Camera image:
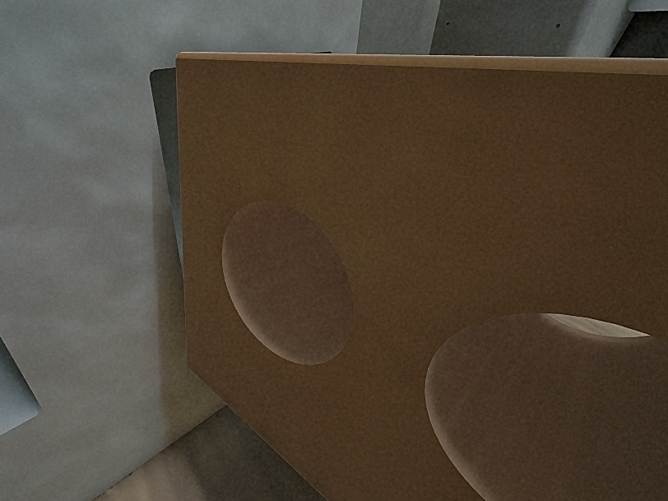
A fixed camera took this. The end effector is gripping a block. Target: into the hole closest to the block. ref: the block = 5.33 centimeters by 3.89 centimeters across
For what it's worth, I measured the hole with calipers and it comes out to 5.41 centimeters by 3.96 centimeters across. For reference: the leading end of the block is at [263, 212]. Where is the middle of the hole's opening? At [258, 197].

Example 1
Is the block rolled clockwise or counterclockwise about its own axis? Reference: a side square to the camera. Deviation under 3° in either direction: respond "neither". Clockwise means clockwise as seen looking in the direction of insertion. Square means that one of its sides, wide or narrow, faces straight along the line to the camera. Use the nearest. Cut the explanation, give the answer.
counterclockwise
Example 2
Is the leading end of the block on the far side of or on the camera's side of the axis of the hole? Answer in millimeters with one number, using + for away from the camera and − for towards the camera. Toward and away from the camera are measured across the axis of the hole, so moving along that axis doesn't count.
-3.6
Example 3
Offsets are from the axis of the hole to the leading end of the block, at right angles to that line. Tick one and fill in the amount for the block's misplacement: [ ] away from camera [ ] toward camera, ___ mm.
Toward camera, 3.6 mm
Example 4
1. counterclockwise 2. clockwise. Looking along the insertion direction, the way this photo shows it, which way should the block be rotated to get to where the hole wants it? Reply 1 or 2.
1
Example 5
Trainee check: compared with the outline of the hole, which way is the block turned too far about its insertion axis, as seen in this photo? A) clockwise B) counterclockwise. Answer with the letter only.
A
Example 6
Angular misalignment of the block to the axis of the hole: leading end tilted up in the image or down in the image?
down
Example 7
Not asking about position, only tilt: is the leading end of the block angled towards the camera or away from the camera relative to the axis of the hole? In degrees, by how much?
4° towards
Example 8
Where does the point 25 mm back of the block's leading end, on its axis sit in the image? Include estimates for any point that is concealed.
[383, 260]
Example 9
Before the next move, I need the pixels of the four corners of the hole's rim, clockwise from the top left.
[148, 70], [332, 50], [314, 263], [191, 330]
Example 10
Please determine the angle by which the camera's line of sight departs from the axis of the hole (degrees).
45
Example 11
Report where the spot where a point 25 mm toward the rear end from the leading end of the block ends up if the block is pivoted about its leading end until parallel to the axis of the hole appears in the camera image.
[369, 276]
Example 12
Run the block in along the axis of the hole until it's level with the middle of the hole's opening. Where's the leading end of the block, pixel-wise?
[242, 200]
